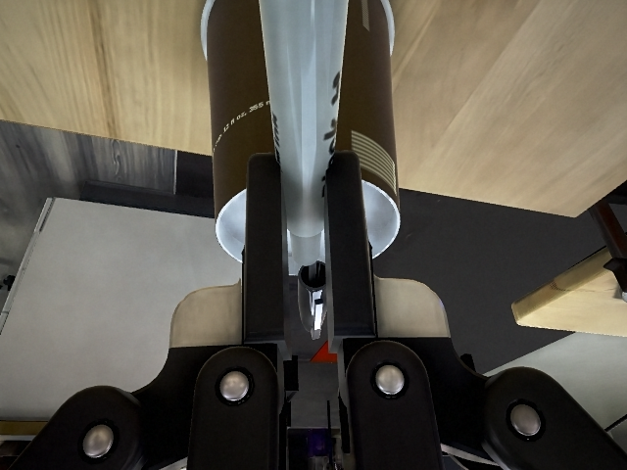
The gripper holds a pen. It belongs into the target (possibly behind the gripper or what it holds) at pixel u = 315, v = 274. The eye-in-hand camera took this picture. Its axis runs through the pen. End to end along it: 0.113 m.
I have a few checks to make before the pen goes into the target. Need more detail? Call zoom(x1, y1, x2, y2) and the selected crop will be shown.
zoom(210, 160, 400, 350)
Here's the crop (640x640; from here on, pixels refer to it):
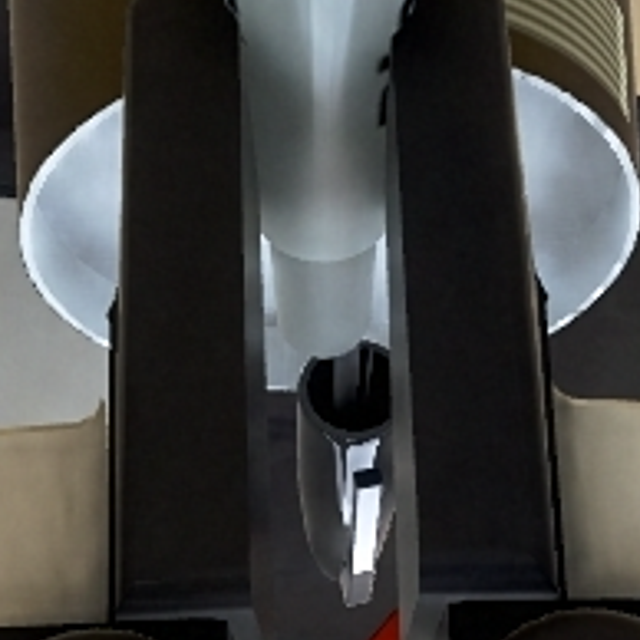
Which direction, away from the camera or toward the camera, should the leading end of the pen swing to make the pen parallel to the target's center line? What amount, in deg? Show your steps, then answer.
If it were straight, the pen would be seen about 31° from end-on
It's seen about 21° from end-on
Its back end leans 31 - 21 = 10° toward the camera, so its leading end points away from the camera
Answer: toward, 10 degrees
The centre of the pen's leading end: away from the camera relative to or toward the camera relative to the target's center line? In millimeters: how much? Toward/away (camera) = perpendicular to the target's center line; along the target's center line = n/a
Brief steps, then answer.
Leading end at (323, 313), target at (355, 388)
Gap along the axis ≈ 19.6 mm
Pushed straight in, it lands at (321, 408)
Its miss has a component of 22.3 px toward the camera
Scale that way ≈ 8.36 px/mm
Offset = 22.3 / 8.36 = 2.7 mm
Answer: toward, 2.7 mm
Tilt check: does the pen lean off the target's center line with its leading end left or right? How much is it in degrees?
0 degrees
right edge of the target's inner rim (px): (403, 390)
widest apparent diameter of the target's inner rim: 96 px
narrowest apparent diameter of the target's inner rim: 85 px
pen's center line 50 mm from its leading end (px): (321, 25)
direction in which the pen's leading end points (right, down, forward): [-0.01, 0.39, 0.92]
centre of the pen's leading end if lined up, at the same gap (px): (361, 291)
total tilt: 11 degrees
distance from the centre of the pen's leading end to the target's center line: 4.4 mm
